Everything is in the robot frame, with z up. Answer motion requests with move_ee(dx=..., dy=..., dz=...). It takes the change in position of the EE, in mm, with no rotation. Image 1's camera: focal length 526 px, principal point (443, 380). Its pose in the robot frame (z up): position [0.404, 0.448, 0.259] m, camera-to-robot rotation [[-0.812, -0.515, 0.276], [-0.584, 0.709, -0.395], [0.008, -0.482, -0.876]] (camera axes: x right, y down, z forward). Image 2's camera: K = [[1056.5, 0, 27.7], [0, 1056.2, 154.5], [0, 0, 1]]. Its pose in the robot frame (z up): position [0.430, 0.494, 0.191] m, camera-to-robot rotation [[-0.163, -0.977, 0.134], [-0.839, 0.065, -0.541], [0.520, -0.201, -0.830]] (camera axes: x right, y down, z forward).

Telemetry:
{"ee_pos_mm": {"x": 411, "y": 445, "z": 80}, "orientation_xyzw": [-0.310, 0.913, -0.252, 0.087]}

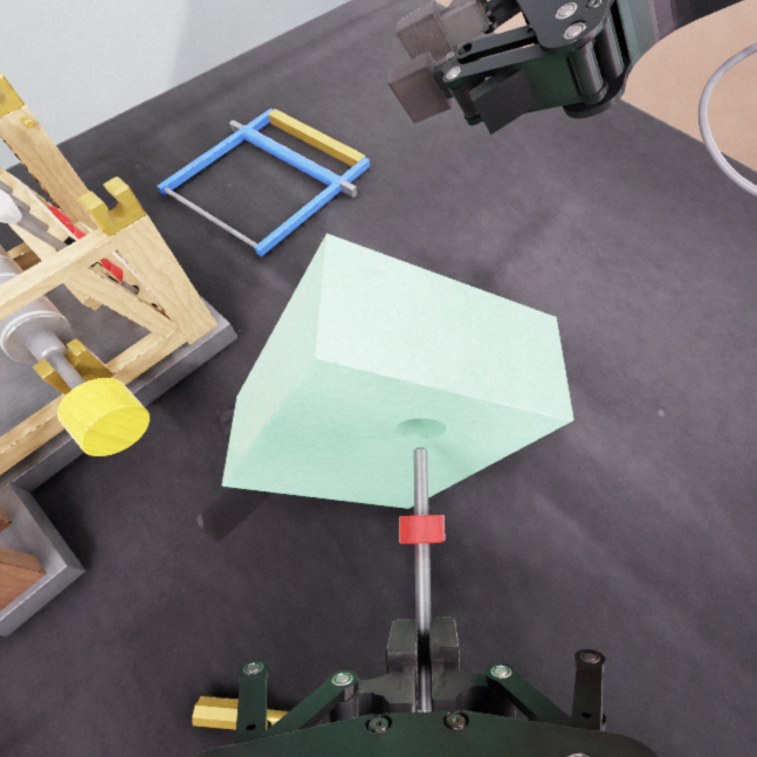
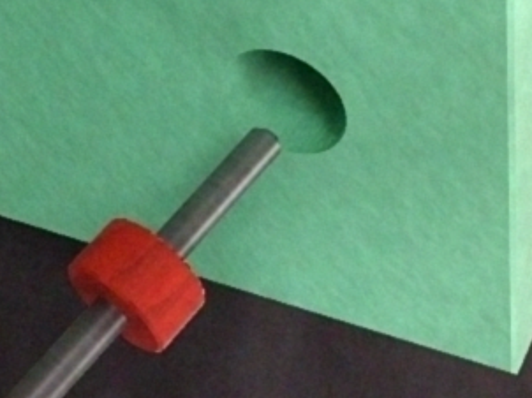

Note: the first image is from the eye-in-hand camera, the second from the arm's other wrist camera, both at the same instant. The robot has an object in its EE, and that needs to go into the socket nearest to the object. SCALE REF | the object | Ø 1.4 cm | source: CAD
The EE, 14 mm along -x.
move_ee(dx=-14, dy=0, dz=0)
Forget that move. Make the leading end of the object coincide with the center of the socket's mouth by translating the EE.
move_ee(dx=5, dy=-6, dz=-3)
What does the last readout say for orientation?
[-0.310, 0.913, -0.252, 0.087]
